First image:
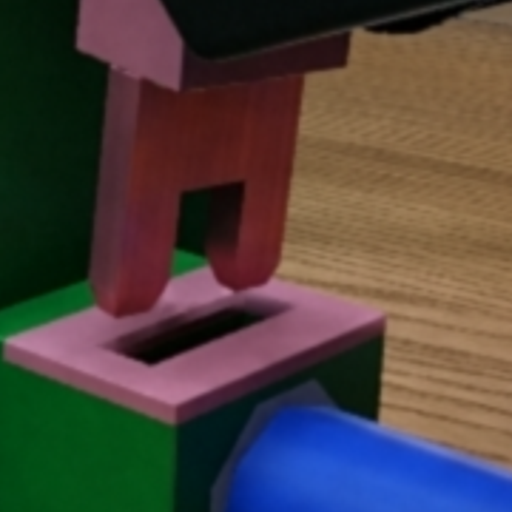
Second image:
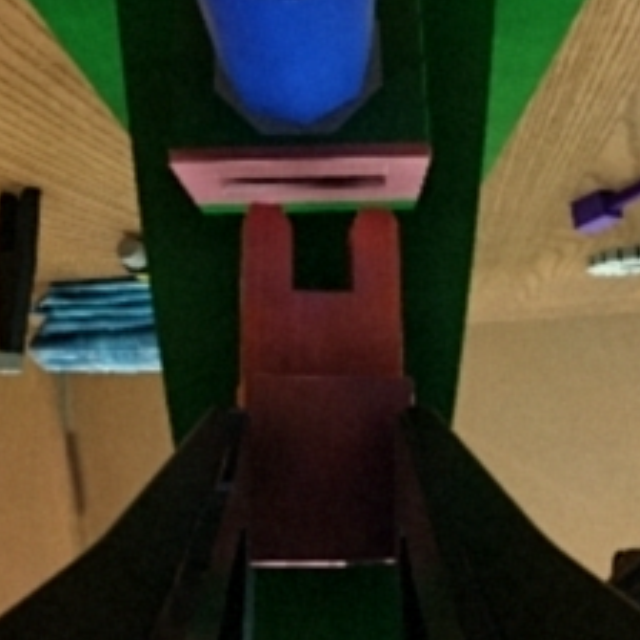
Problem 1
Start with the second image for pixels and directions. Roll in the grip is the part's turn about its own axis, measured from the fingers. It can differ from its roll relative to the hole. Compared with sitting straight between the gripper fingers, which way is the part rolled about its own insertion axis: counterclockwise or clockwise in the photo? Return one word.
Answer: clockwise
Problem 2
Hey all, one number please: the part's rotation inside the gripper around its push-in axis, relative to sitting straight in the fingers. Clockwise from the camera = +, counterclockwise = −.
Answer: 8°
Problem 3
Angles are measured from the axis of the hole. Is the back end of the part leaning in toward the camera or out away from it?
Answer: toward
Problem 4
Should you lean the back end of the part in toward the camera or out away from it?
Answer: away
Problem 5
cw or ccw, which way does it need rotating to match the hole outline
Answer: ccw
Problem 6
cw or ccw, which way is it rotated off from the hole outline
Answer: cw
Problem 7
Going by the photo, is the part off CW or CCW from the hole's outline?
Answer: It's off 10° CW.
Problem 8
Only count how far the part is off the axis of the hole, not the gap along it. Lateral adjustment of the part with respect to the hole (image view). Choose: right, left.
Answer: Left
